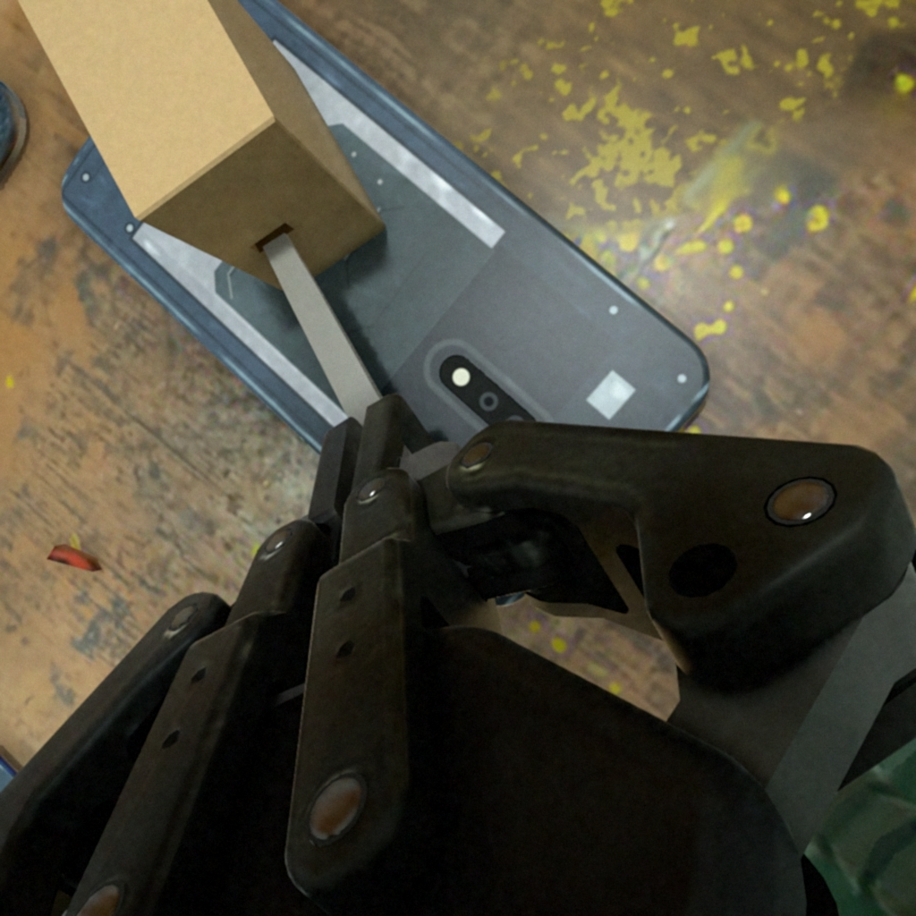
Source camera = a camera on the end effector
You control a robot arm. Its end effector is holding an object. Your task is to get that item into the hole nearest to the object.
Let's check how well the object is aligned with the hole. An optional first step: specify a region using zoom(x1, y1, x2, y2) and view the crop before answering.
zoom(160, 190, 340, 370)
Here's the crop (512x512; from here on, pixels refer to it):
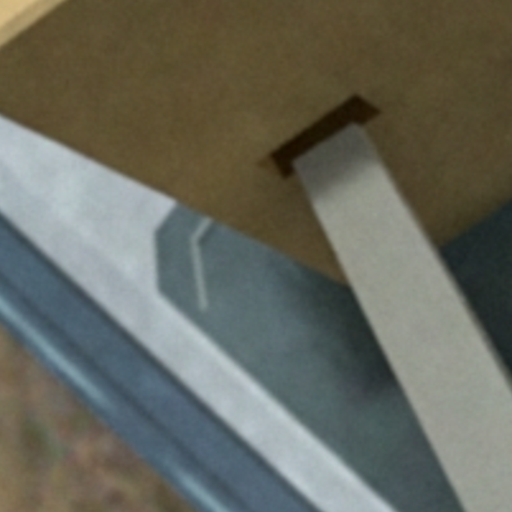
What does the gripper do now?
Tilt the object's tail end 3.3° closer to the camera, pivoting on its leading end. Then push it straight in.
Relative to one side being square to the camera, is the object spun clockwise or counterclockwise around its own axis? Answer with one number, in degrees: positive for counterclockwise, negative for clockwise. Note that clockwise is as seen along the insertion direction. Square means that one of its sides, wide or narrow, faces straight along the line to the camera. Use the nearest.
13.7
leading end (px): [327, 145]
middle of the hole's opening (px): [319, 137]
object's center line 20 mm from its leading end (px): [453, 374]
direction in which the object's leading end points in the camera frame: [-0.48, -0.88, 0.05]
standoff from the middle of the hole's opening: 1 mm
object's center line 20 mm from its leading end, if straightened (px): [453, 368]
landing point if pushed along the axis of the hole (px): [323, 138]
